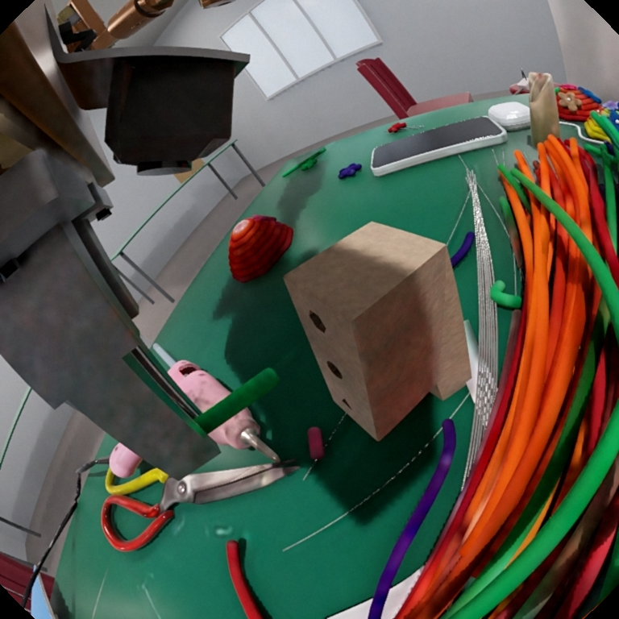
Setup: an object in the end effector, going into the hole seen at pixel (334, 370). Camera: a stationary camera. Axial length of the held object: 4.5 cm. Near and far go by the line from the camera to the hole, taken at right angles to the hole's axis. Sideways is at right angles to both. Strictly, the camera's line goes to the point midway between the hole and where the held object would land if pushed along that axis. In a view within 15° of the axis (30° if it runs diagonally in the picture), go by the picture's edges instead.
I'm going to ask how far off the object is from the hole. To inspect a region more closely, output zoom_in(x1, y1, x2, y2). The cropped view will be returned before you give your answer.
zoom_in(190, 280, 390, 480)
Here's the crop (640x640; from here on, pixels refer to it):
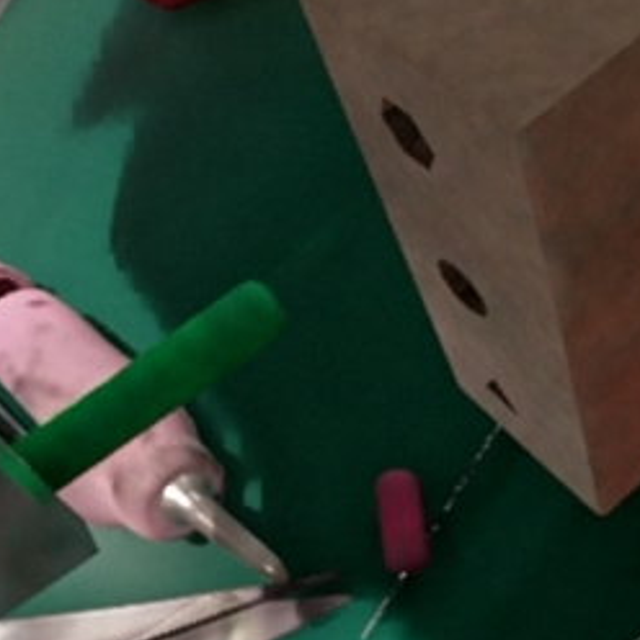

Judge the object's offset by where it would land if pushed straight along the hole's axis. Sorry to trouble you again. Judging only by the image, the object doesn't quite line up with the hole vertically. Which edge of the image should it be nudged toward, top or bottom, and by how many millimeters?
Bottom, 9.6 mm

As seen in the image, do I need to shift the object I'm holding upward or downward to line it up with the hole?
downward

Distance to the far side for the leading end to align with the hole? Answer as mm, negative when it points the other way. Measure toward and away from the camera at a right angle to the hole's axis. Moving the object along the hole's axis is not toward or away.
-4.6

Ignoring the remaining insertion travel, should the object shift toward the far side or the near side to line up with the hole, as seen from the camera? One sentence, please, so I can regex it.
It should shift toward the near side.

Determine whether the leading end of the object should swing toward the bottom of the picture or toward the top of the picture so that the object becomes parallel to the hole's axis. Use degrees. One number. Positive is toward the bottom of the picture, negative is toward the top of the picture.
-0.5

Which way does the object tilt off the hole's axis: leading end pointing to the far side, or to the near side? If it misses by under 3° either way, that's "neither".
neither

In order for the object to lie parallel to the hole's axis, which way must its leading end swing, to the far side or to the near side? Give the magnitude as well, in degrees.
Near side, 1.4°

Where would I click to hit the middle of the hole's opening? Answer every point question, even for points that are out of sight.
(461, 288)

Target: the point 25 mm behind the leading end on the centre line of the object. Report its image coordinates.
(55, 454)

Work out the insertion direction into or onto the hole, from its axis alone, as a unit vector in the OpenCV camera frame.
[0.78, -0.55, 0.31]

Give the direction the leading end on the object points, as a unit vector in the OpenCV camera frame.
[0.78, -0.54, 0.33]

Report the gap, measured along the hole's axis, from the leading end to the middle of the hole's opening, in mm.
13.5 mm

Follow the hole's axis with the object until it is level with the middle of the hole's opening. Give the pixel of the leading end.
(388, 215)
